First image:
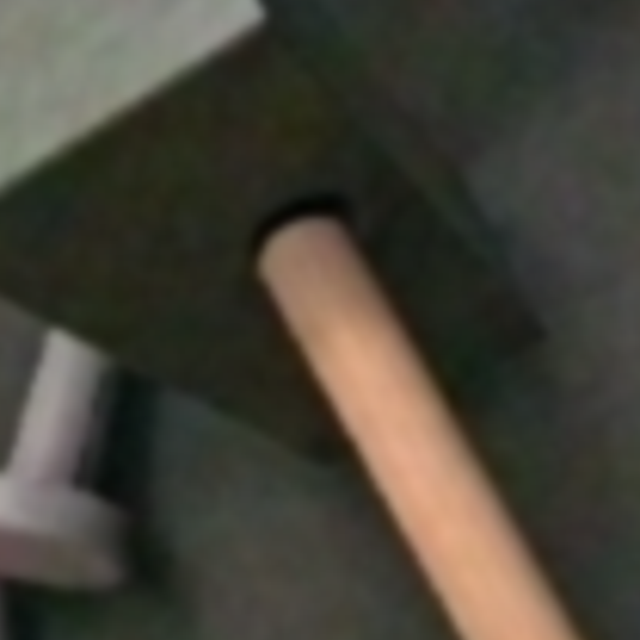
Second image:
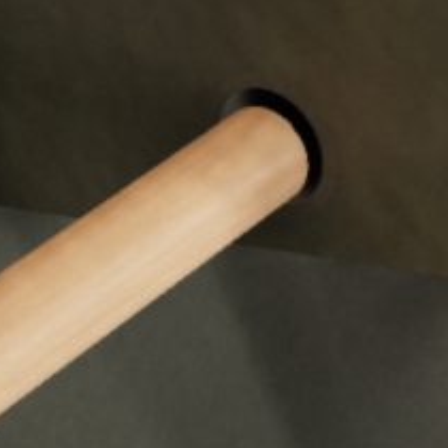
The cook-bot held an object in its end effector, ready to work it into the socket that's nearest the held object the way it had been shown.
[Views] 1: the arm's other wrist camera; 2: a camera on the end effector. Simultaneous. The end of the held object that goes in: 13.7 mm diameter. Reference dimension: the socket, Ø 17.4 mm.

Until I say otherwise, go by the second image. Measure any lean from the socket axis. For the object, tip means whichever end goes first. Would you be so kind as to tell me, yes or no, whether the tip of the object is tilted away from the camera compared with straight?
No

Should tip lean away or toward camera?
away

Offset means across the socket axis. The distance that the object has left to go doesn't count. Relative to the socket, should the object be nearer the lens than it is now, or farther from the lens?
Farther

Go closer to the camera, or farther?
Farther.
